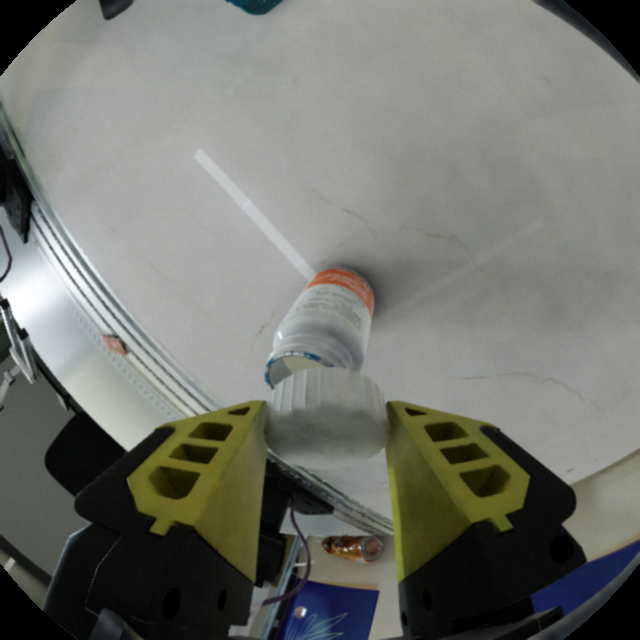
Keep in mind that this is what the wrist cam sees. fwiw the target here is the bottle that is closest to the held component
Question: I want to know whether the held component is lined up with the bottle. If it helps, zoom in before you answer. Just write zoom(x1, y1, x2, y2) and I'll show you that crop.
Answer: zoom(180, 290, 420, 530)
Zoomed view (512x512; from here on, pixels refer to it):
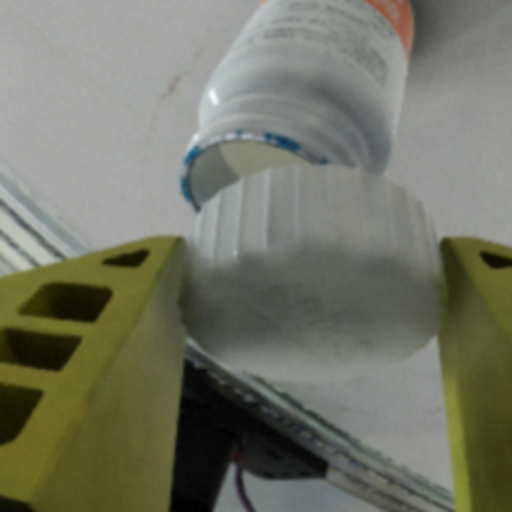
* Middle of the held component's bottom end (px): (312, 252)
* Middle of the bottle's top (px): (264, 204)
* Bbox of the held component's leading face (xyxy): [188, 162, 435, 317]
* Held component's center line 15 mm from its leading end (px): (314, 326)
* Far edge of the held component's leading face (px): (285, 316)
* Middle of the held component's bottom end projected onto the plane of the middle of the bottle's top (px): (327, 202)

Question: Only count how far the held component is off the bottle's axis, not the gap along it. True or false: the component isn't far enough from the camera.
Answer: True

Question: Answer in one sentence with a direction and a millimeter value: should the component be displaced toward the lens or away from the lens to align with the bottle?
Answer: It should be displaced 6.9 mm away from the lens.

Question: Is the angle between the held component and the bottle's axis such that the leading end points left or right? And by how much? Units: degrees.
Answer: Left, 14°

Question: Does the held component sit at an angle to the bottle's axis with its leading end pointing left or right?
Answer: Left

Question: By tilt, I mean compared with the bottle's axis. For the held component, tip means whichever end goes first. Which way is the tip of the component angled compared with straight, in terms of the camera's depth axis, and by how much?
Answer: Away from the camera, 4°

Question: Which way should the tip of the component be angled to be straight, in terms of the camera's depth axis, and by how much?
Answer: Toward the camera, 4°

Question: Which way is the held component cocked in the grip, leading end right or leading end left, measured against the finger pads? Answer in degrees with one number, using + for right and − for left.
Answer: -1
